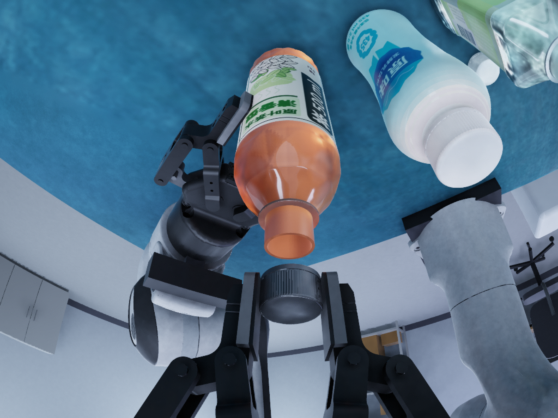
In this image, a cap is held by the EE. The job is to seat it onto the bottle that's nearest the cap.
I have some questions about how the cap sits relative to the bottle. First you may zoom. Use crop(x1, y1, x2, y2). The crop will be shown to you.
crop(220, 210, 360, 350)
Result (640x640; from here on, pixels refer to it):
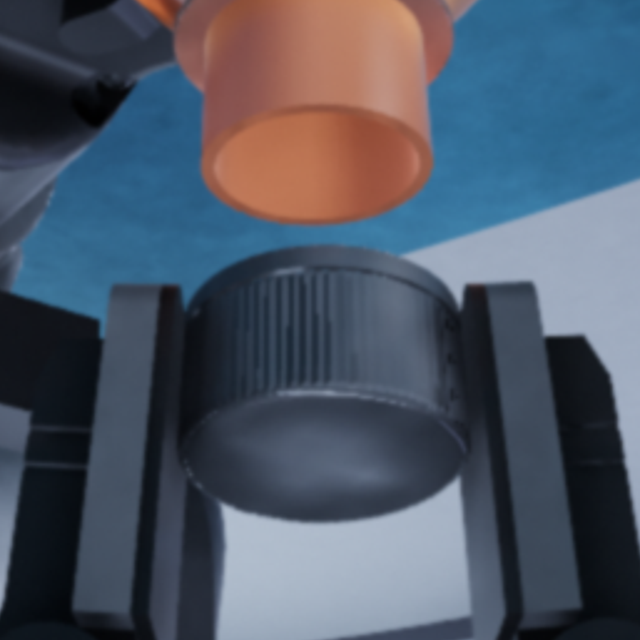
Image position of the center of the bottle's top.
(317, 169)
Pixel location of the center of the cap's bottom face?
(322, 326)
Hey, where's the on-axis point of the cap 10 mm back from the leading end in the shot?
(323, 405)
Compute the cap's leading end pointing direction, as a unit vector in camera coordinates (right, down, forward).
[0.01, -0.66, 0.75]
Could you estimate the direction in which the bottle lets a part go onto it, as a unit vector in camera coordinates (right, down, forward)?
[0.00, -0.78, 0.63]
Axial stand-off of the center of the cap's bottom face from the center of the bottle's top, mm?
14.4 mm
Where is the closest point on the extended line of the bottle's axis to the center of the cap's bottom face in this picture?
(320, 289)
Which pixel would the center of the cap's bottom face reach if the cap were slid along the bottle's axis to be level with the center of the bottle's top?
(319, 212)
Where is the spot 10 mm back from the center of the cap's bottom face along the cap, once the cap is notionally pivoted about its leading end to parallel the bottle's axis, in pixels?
(324, 412)
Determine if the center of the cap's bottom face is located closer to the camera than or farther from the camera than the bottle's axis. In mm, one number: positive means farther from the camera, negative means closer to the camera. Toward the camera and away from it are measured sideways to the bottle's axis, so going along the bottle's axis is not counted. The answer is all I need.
+9.3
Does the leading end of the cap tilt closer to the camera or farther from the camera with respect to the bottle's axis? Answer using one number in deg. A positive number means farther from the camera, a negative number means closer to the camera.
+9
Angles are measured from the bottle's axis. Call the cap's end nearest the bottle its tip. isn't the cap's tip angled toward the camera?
no
